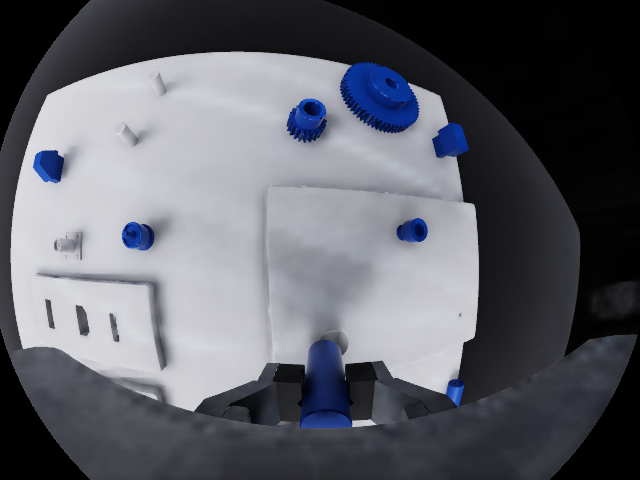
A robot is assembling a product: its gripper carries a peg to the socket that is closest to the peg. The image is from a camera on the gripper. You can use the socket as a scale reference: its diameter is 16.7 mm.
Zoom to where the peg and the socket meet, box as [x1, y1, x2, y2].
[250, 280, 450, 480]
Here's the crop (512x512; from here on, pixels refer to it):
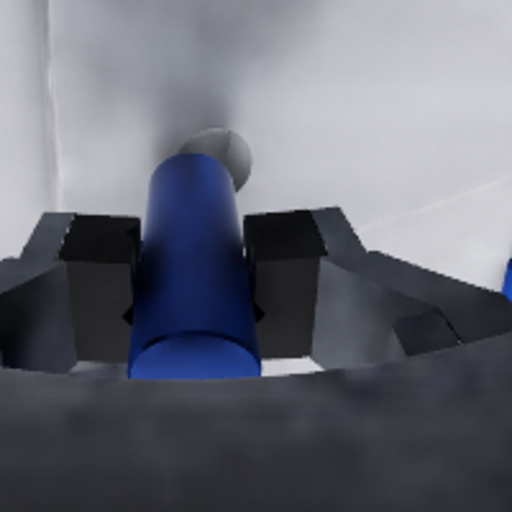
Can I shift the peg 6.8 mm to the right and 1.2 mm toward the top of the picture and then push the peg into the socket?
No. Swing the peg's tail end 16° to the right and 5° toward the top of the picture, pivoting on its leading end. Then make that move, and guide it straight in.
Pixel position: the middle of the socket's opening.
[214, 167]
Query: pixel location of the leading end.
[191, 188]
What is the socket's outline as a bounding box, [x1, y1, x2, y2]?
[173, 128, 252, 203]
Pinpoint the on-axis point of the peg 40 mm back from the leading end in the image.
[193, 329]
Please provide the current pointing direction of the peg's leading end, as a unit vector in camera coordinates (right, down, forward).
[0.01, -0.02, 1.00]
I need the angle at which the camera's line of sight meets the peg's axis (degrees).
30°
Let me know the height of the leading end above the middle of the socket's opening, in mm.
6.5 mm
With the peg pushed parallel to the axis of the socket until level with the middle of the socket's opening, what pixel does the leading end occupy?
[181, 175]
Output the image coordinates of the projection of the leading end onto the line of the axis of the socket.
[224, 178]
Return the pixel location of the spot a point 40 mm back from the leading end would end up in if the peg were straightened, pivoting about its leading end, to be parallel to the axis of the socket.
[278, 298]
